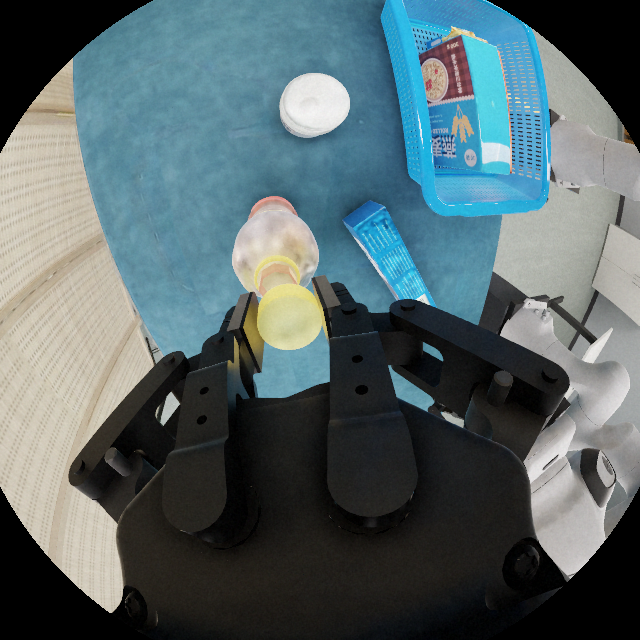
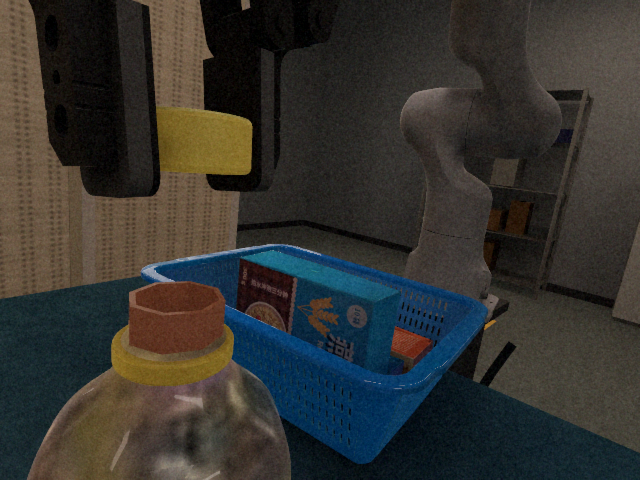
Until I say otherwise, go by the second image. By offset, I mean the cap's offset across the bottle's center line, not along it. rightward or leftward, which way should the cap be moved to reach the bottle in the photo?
leftward

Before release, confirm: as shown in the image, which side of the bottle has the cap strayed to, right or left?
Right

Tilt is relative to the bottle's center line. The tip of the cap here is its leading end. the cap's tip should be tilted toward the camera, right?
no

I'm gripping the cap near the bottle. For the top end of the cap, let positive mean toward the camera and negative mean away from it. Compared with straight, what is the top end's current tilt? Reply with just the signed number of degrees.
-2

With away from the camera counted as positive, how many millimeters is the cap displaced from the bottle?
4.9 mm

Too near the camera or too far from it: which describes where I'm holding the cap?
Too far from it.

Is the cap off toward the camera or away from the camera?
away from the camera

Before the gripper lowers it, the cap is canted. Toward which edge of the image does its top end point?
Left

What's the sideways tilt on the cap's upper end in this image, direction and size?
Left, 2°

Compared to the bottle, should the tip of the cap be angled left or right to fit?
Left.
